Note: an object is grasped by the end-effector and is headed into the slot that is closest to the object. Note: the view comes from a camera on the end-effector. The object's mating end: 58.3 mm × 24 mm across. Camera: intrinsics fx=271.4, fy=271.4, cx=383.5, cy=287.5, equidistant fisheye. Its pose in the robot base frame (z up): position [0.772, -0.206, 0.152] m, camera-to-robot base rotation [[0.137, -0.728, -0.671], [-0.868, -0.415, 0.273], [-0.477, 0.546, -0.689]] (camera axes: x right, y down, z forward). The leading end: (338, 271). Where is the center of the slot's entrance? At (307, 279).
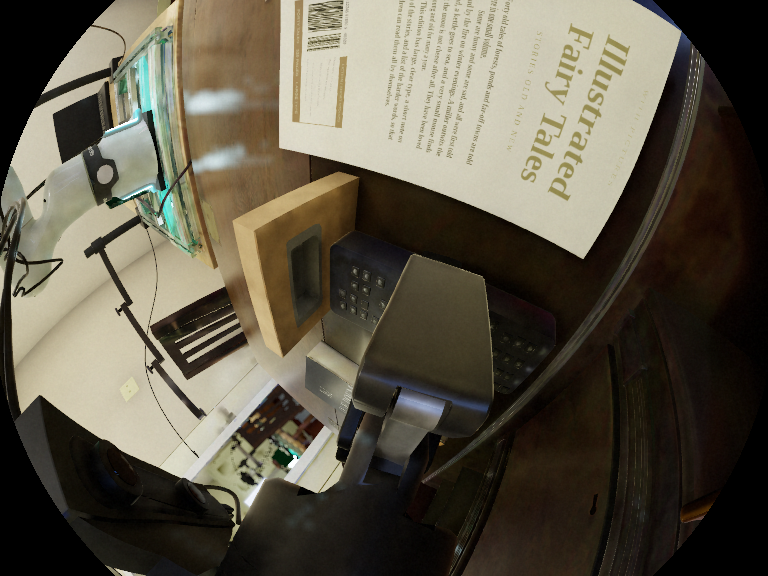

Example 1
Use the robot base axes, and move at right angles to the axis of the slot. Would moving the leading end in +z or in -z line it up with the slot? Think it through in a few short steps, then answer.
Move down in the image ≈ 14.0 mm, along [-0.67, 0.00, 0.74]
Move away from the camera ≈ -9.0 mm, along [-0.74, 0.00, -0.67]
z: 14.0 × 0.74 + -9.0 × -0.67 = 16.4 mm
Final answer: +z
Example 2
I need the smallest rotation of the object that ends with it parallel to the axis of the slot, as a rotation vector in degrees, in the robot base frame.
[-1, 0, -1]
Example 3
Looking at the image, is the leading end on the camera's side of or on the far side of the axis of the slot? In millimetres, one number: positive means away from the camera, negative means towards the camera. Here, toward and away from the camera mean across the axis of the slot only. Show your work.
Leading end at (338, 271), slot at (307, 279)
Gap along the axis ≈ 13.6 mm
Pushed straight in, it lands at (322, 263)
Its miss has a component of 6.8 px away from the camera
Scale that way ≈ 0.76 px/mm
Offset = 6.8 / 0.76 = 8.9 mm
Final answer: +8.9
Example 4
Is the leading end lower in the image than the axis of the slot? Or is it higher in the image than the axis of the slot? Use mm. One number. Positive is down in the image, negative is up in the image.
-14.0
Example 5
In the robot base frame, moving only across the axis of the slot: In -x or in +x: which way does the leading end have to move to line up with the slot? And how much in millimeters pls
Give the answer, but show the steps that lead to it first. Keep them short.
Move down in the image ≈ 14.0 mm, along [-0.67, 0.00, 0.74]
Move away from the camera ≈ -9.0 mm, along [-0.74, 0.00, -0.67]
x: 14.0 × -0.67 + -9.0 × -0.74 = -2.7 mm
Final answer: -x, 2.7 mm
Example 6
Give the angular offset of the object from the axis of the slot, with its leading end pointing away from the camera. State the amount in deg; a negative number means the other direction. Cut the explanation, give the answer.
0
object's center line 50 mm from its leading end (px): (407, 302)
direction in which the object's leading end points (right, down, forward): [-0.88, -0.40, 0.27]
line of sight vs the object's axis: 64°
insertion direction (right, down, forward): [-0.87, -0.41, 0.27]
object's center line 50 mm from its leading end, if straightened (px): (406, 304)
